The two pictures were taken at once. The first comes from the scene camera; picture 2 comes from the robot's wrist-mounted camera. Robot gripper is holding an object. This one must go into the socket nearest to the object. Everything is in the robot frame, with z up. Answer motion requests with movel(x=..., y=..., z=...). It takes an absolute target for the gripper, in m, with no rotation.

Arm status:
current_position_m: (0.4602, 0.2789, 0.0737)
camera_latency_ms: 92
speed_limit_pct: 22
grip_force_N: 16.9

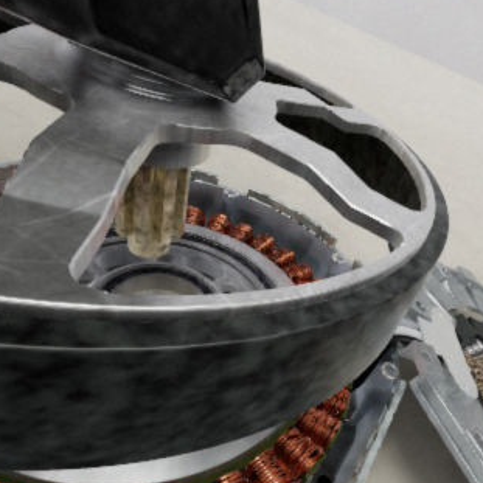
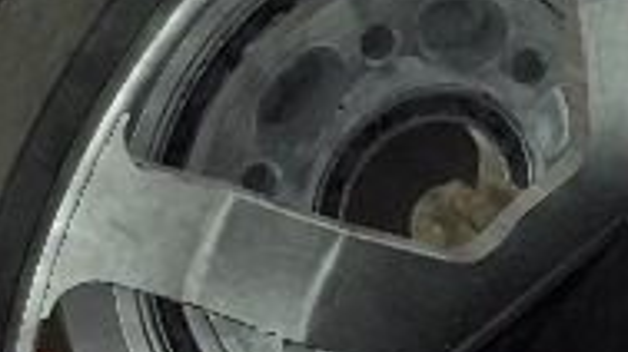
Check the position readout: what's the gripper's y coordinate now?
0.2789
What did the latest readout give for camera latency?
92 ms
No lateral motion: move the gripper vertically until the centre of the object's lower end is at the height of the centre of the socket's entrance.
movel(x=0.4602, y=0.2789, z=0.0642)
